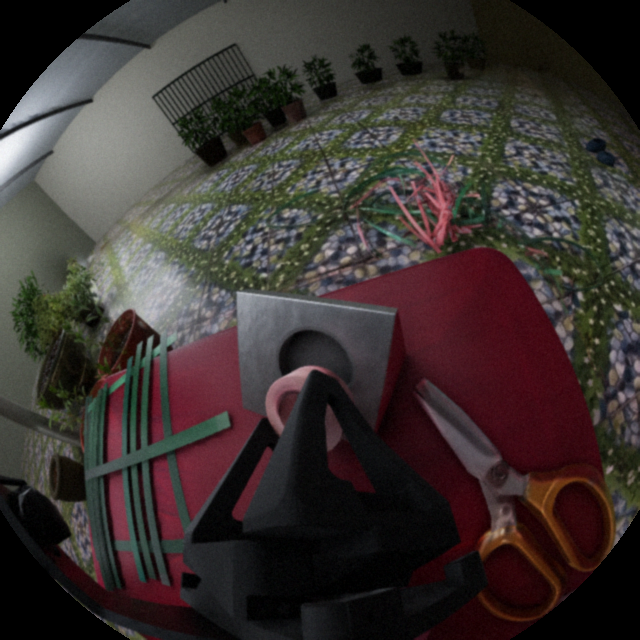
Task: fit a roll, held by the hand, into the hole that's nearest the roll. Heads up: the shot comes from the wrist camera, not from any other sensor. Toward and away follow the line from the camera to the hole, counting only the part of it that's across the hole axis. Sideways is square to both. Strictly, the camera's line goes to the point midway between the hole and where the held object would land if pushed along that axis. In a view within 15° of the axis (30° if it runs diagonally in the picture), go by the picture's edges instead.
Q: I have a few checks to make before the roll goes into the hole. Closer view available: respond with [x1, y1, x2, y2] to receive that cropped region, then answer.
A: [250, 310, 430, 490]
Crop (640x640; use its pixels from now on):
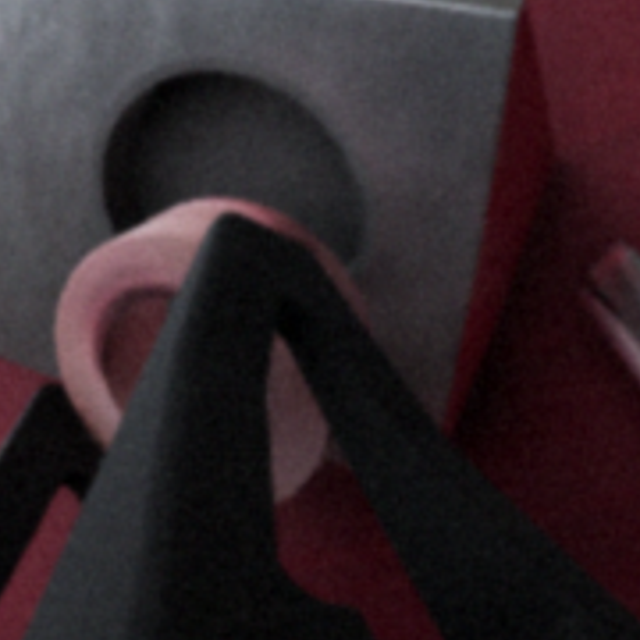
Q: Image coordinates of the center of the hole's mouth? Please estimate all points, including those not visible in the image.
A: (225, 206)
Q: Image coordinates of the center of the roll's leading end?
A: (240, 333)
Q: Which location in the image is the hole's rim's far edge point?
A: (159, 292)
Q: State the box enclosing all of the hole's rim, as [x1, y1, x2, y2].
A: [101, 71, 362, 327]
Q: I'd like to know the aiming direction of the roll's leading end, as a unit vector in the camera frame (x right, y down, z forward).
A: [0.45, -0.12, 0.89]
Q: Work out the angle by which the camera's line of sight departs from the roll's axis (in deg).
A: 37°
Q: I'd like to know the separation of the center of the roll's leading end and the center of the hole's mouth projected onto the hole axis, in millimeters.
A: 13.5 mm
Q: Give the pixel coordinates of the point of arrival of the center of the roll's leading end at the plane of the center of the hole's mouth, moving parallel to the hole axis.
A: (269, 292)
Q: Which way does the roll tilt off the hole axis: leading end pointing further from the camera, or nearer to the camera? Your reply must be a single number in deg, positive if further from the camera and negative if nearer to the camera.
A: +2
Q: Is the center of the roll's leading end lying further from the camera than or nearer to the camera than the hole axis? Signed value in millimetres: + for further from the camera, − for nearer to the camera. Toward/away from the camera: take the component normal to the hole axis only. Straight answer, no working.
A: +8.0
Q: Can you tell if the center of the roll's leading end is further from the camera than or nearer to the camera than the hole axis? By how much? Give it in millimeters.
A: Further, 8.0 mm
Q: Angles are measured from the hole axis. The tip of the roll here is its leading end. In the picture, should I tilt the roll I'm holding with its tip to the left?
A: Yes
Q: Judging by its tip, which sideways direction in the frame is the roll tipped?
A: Right
